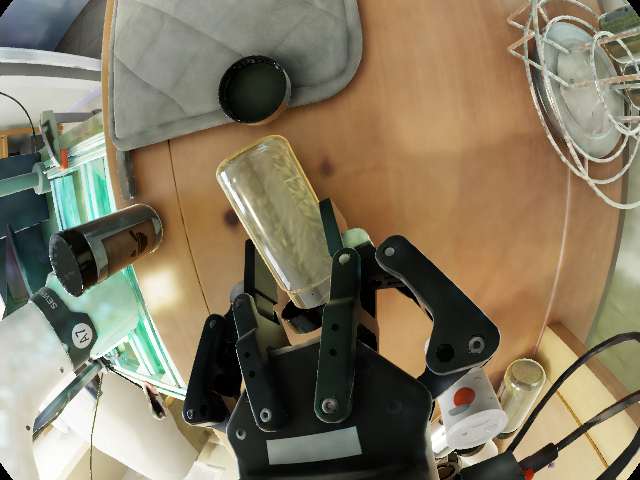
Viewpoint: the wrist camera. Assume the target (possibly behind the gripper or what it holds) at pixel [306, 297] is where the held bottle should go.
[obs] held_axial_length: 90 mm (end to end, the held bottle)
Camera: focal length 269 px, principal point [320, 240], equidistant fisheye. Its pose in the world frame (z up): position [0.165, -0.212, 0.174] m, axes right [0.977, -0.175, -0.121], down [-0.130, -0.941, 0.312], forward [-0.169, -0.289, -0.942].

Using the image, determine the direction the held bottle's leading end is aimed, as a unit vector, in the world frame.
[0.29, -0.96, -0.04]

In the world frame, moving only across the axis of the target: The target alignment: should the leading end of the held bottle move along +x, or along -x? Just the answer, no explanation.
-x

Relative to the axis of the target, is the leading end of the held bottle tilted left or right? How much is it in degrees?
left, 6°

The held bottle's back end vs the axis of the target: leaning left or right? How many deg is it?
right, 6°

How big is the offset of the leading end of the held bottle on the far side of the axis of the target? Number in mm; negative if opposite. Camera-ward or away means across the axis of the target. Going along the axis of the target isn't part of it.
-16.9

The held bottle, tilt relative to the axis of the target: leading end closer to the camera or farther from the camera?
farther

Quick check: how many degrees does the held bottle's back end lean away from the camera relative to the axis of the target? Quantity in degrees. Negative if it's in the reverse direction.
-6

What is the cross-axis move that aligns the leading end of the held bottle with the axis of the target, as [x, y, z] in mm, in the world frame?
[-16.2, -7.6, -10.5]
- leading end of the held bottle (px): [322, 287]
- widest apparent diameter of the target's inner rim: 62 px
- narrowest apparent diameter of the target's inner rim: 20 px
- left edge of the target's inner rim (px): [281, 316]
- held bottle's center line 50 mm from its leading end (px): [281, 214]
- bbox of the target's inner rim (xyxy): [281, 277, 332, 318]
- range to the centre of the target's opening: 17.9 cm
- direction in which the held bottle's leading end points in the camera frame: [0.45, 0.85, 0.27]
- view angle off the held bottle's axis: 65°
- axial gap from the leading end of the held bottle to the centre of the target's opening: 4.7 mm
